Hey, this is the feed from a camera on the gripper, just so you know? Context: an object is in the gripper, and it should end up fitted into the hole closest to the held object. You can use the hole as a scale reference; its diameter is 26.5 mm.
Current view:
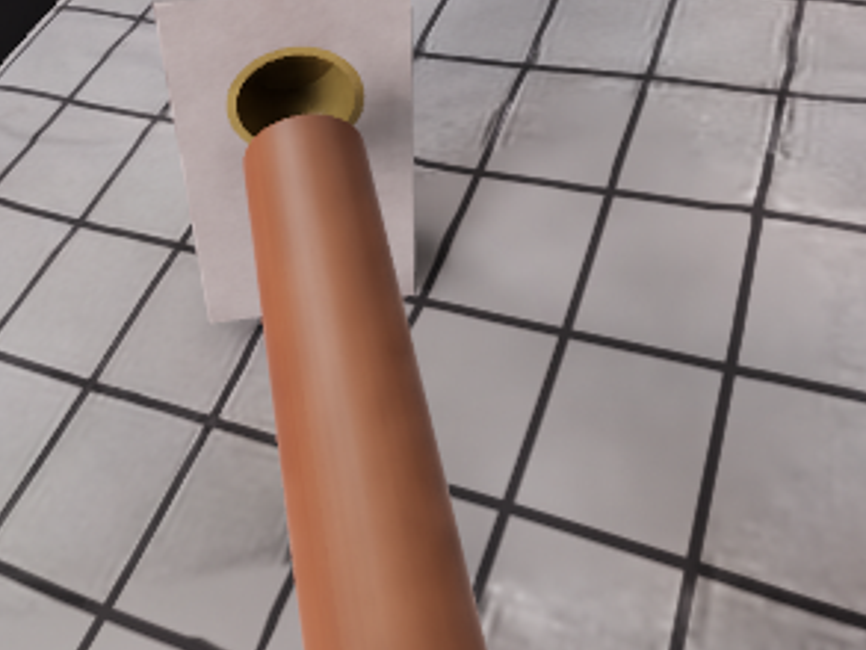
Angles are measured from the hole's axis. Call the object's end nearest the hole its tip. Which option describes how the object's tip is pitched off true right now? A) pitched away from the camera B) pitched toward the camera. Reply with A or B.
B
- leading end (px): [303, 153]
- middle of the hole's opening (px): [295, 102]
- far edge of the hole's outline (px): [303, 147]
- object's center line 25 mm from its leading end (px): [321, 250]
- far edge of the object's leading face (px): [310, 193]
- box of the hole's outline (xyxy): [236, 55, 355, 148]
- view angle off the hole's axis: 39 degrees
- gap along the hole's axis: 17 mm
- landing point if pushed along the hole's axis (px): [295, 102]
